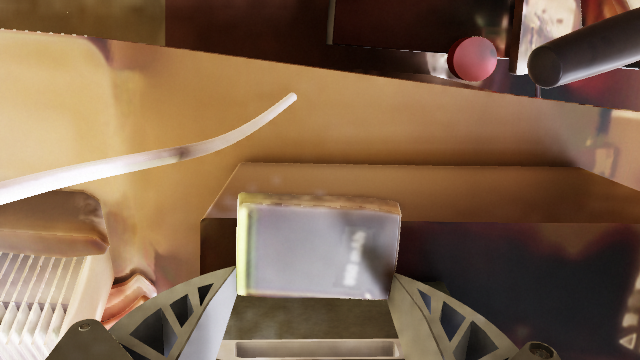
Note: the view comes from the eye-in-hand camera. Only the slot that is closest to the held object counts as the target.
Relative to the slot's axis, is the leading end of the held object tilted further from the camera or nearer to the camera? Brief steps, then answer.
If it were straight, the held object would be seen about 62° from end-on
It's seen about 55° from end-on
Its back end leans 62 - 55 = 7° nearer to the camera, so its leading end points further from the camera
So: Further
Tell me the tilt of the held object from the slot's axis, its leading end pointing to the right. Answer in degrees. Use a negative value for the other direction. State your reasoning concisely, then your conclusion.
Leading end at (315, 295)
30 mm back along its center line: (315, 221)
If it were straight, that would be at (314, 217)
The difference has a component of 0.7 px to the right
At about 2.88 px/mm, that's 0.7 / 2.88 = 0.2 mm
Its back end leans asin(0.2 / 30) = 0° that way
So: 0
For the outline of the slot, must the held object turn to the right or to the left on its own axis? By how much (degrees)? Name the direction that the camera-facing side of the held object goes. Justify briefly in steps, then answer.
Across its leading end, its midline runs from (244, 294) to (385, 296)
Matched to the slot, that would run from (244, 295) to (385, 295)
So it's rolled about 1° to the left
So: 1° right
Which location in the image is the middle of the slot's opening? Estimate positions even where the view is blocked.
(315, 349)
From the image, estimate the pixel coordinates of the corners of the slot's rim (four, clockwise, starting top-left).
(235, 341), (395, 340), (399, 356), (231, 358)
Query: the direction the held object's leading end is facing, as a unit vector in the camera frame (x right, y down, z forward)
[-0.01, 0.93, 0.37]
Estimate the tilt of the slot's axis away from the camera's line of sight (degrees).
57
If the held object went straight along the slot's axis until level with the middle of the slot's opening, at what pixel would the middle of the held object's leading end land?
(315, 348)
